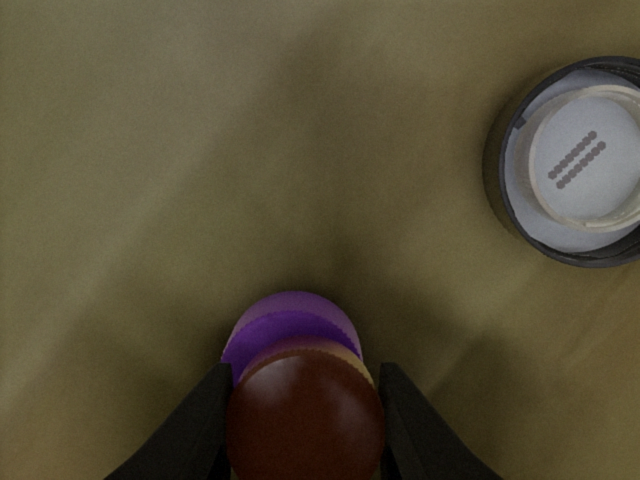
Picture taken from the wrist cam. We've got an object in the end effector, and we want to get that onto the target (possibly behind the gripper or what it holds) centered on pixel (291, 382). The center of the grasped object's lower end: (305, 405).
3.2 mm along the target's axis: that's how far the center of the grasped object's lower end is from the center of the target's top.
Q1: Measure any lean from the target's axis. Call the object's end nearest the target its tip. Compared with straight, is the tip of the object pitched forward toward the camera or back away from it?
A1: The tip is pitched back away from the camera.

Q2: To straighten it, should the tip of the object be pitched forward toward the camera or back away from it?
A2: The tip should be pitched forward toward the camera.

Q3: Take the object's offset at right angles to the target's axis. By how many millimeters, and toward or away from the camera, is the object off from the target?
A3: 3 mm away from the camera.
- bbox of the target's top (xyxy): [217, 311, 364, 450]
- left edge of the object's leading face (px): (234, 399)
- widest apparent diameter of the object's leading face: 143 px
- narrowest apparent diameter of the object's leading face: 142 px
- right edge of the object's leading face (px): (376, 412)
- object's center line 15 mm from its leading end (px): (304, 428)
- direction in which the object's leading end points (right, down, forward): [-0.01, 0.01, 1.00]
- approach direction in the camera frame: [0.00, -0.16, 0.99]
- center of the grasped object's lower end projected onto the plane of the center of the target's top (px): (306, 398)
